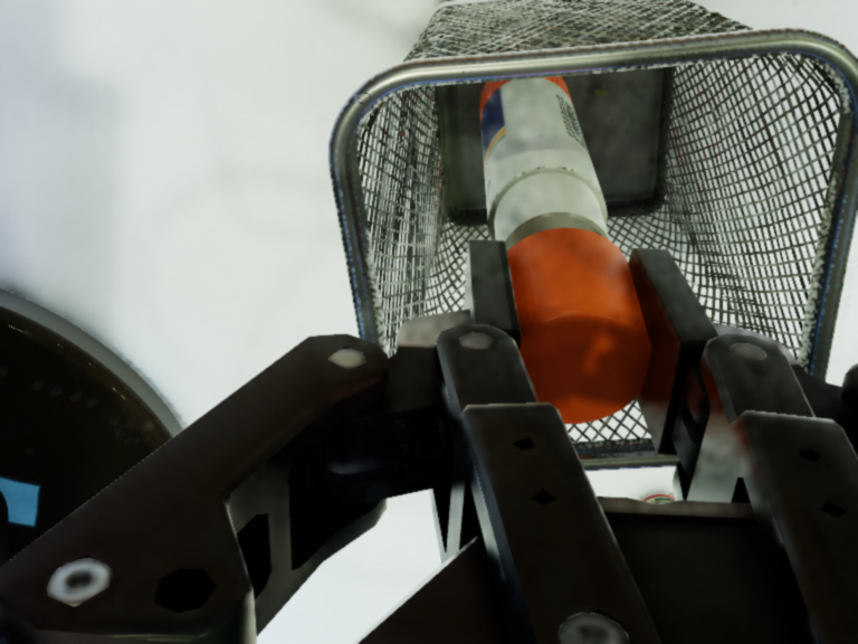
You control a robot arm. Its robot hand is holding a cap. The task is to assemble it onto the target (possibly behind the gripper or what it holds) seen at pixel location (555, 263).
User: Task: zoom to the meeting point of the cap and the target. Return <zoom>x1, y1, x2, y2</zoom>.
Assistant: <zoom>400, 150, 660, 410</zoom>
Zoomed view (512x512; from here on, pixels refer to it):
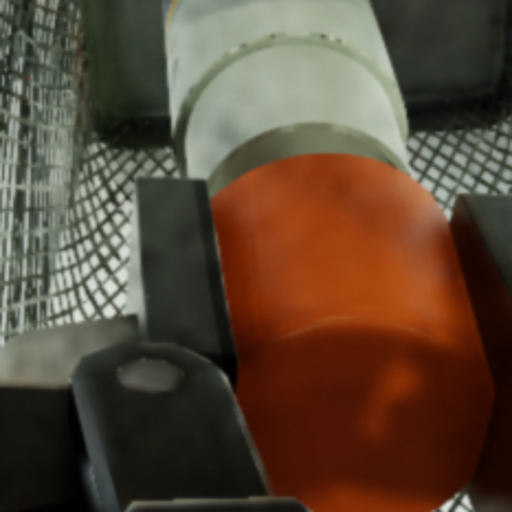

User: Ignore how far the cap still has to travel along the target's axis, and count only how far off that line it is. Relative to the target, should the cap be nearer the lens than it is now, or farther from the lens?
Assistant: Farther

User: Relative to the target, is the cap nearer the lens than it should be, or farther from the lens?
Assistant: Nearer

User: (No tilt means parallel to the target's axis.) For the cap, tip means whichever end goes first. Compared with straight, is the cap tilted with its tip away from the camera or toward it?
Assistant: It's tilted with its tip toward the camera.

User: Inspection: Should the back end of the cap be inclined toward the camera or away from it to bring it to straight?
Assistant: The back end should be inclined 5° toward the camera.

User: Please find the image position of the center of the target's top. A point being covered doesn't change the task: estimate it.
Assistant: (306, 224)

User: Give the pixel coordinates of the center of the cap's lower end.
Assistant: (315, 268)

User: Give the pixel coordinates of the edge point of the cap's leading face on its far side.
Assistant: (335, 371)

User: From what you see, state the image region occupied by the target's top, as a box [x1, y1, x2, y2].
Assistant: [194, 122, 418, 318]

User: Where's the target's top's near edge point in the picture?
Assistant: (286, 124)

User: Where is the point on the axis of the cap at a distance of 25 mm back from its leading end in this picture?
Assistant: (344, 435)

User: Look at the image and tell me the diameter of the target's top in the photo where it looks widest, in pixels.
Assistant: 229 px

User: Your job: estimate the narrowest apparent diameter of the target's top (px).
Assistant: 191 px

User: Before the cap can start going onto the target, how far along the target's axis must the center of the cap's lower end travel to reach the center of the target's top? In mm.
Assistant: 11.8 mm

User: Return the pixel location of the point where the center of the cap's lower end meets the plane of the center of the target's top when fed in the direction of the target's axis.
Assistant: (303, 210)
